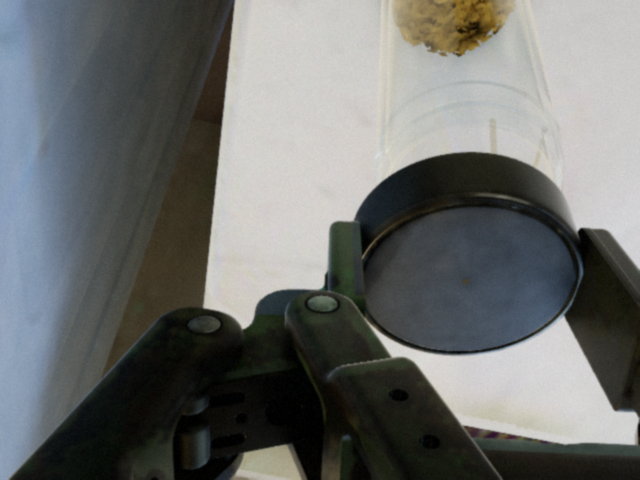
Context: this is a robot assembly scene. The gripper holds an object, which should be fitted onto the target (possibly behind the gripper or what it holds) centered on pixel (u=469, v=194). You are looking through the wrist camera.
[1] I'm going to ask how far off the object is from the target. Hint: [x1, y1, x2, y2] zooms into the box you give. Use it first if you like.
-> [250, 0, 620, 370]
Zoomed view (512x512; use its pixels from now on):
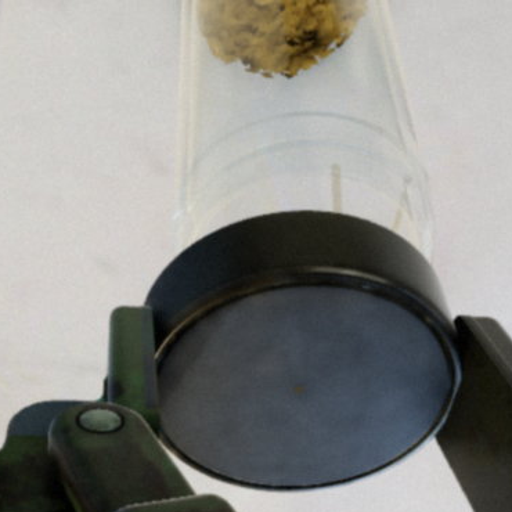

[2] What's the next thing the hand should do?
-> Tilt the object's back end 4 degrees to the left and 2 degrees further from the camera, pivoting on its leading end. Shift the object 3 mm to the right and 2 mm further from the camera. Then slide it straight on.
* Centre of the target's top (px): [304, 269]
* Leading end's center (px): [290, 331]
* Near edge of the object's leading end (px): [281, 209]
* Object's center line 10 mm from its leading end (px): [296, 374]
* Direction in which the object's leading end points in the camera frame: [0.03, -0.68, 0.73]
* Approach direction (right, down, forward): [0.09, -0.71, 0.69]
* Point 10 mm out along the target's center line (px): [306, 308]
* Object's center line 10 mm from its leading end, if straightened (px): [292, 376]
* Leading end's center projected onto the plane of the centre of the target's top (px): [286, 262]
